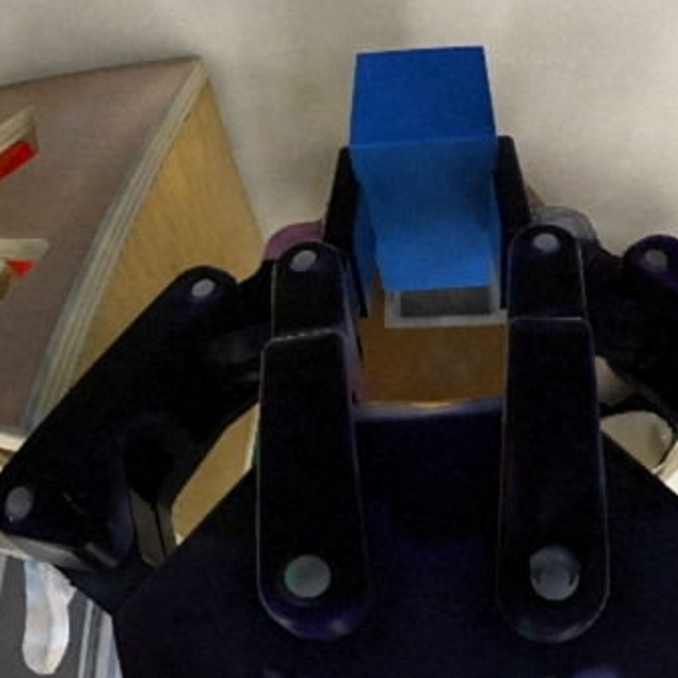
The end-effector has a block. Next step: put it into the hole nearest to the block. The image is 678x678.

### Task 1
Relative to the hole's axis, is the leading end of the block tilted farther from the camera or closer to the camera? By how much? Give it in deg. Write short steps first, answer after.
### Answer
If it were straight, the block would be seen about 29° from end-on
It's seen about 33° from end-on
Its rear end leans 33 - 29 = 4° farther from the camera, so its leading end points closer to the camera
Answer: 4° closer
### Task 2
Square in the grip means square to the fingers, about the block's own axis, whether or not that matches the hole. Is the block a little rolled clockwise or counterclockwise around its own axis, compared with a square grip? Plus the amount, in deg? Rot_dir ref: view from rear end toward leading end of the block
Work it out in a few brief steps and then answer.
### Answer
Across its leading end, its midline runs from (384, 247) to (484, 241)
Square in the fingers, that would run from (384, 247) to (484, 241)
So it's rolled about 0°
Answer: 0°
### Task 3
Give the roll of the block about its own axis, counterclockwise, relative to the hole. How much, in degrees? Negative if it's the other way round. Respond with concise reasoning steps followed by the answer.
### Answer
Across its leading end, its midline runs from (384, 247) to (484, 241)
Matched to the hole, that would run from (384, 246) to (484, 242)
So it's rolled about 1° counterclockwise
Answer: 1
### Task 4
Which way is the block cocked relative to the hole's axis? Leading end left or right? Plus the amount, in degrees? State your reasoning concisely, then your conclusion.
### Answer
Leading end at (434, 244)
50 mm back along its center line: (423, 122)
If it were straight, that would be at (427, 134)
The difference has a component of 3.3 px left
At about 4.52 px/mm, that's 3.3 / 4.52 = 0.7 mm
Its rear end leans asin(0.7 / 50) = 1° that way, so its leading end points right
Answer: 1° right
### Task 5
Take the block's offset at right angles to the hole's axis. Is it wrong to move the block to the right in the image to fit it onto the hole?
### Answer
No
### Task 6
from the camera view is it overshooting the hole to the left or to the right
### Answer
to the left
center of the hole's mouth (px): (443, 270)
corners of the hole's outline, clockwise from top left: (395, 229), (488, 226), (495, 314), (395, 318)
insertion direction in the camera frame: [-0.01, 0.47, 0.88]
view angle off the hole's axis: 26°
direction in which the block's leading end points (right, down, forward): [0.01, 0.53, 0.85]
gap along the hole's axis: 18.4 mm
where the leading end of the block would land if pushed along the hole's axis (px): (436, 272)
